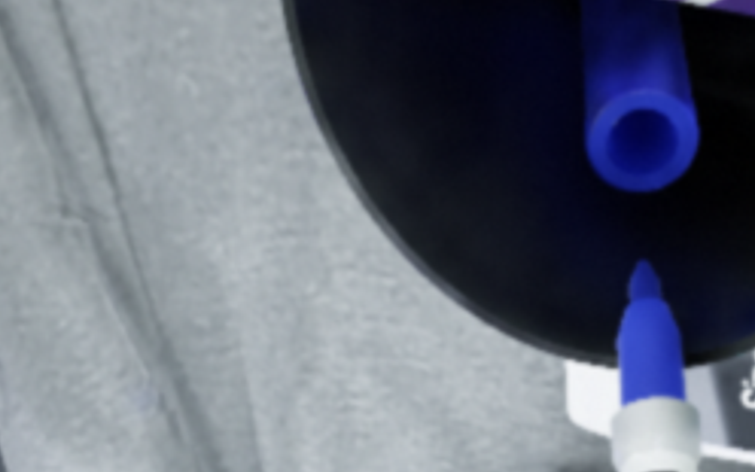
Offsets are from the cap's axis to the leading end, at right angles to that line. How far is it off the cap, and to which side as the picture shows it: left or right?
2 mm to the left
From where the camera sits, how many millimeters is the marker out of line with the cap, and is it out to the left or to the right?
2 mm, to the left
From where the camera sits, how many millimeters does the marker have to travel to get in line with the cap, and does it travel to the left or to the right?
2 mm, to the right
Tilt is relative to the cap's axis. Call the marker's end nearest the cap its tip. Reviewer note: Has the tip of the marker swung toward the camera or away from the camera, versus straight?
The tip has swung 18° toward the camera.
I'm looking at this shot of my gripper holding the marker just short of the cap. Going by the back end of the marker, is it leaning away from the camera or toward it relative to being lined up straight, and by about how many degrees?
Away from the camera, 18°
